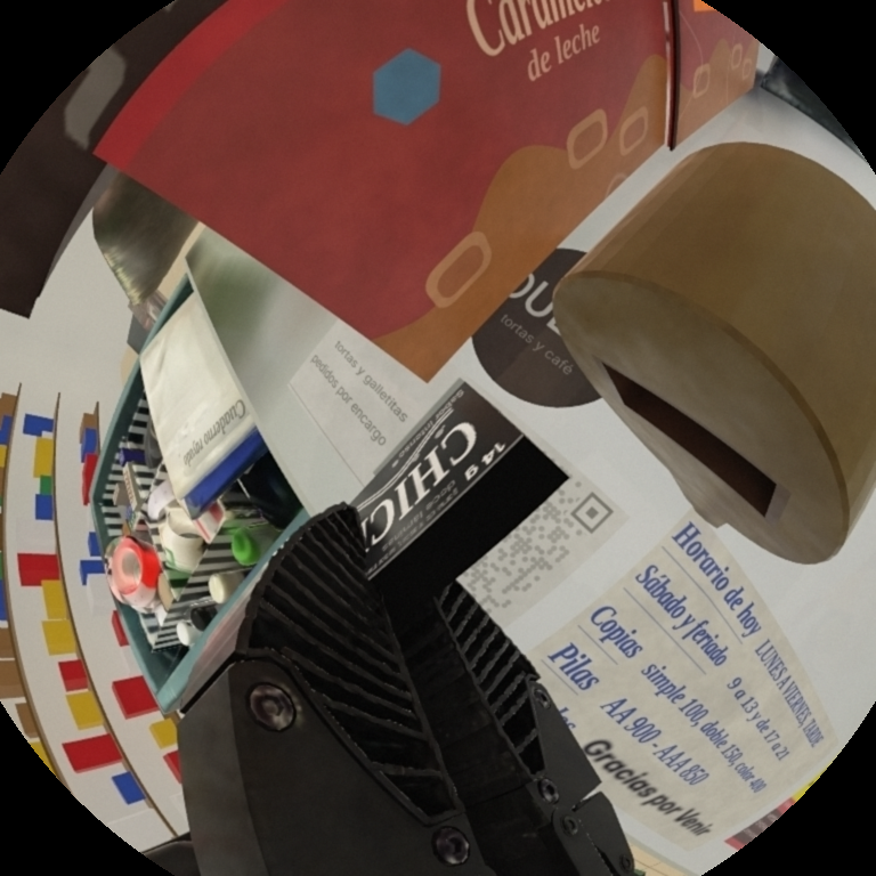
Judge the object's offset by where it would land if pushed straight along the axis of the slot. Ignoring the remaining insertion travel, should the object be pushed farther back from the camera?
No.
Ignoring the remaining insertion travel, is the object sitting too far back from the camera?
Yes.
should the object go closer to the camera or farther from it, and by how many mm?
closer to the camera, 13.9 mm
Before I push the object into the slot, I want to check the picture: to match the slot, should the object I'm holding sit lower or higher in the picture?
lower
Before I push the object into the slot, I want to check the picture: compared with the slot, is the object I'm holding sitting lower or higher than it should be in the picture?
higher
